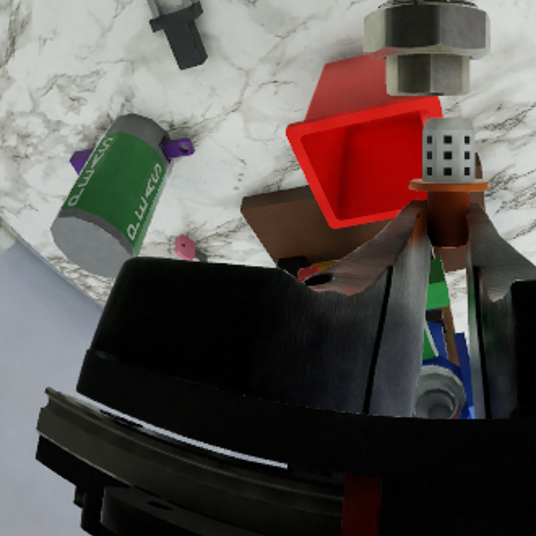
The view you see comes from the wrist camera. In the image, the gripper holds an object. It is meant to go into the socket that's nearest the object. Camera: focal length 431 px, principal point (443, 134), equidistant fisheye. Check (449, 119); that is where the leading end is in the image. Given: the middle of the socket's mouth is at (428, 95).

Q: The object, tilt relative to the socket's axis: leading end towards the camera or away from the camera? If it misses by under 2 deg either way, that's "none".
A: away
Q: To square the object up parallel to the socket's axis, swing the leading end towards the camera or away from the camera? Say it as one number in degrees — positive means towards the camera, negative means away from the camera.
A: 6.8
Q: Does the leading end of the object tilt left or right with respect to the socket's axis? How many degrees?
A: 0.6 deg right
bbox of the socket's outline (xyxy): [399, 95, 457, 95]
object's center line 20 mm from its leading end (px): (449, 179)
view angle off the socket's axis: 89.8 deg
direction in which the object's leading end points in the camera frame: [0.00, -1.00, 0.03]
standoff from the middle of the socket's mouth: 7.9 mm
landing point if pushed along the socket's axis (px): (449, 95)
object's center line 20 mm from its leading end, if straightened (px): (449, 178)
